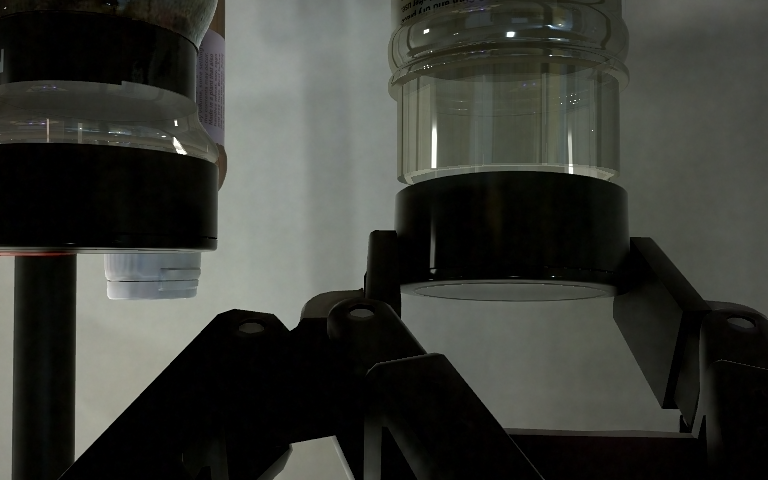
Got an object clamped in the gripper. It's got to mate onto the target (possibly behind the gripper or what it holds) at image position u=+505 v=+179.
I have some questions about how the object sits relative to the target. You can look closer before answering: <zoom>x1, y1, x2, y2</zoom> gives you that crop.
<zoom>260, 70, 670, 480</zoom>
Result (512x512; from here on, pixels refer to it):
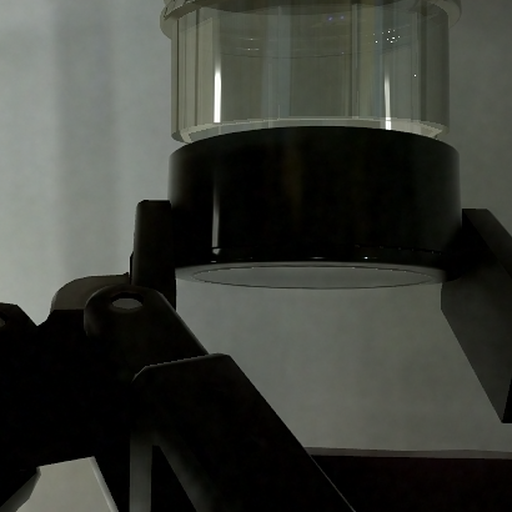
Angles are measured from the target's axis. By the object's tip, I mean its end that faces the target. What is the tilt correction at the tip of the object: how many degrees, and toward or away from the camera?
7° toward the camera
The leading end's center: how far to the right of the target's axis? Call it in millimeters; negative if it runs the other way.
0
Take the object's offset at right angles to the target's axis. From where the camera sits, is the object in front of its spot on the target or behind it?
behind
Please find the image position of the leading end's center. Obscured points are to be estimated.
[309, 162]
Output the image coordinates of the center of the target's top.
[307, 136]
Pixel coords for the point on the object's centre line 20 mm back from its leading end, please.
[310, 266]
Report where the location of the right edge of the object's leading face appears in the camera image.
[458, 160]
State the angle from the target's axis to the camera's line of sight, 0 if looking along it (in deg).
83°
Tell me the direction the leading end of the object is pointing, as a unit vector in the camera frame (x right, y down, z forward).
[0.03, -0.99, 0.17]
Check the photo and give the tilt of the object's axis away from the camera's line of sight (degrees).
77°
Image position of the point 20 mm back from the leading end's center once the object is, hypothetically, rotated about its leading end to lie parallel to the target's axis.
[310, 267]
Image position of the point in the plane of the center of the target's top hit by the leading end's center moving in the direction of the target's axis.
[309, 138]
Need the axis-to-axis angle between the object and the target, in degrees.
7°
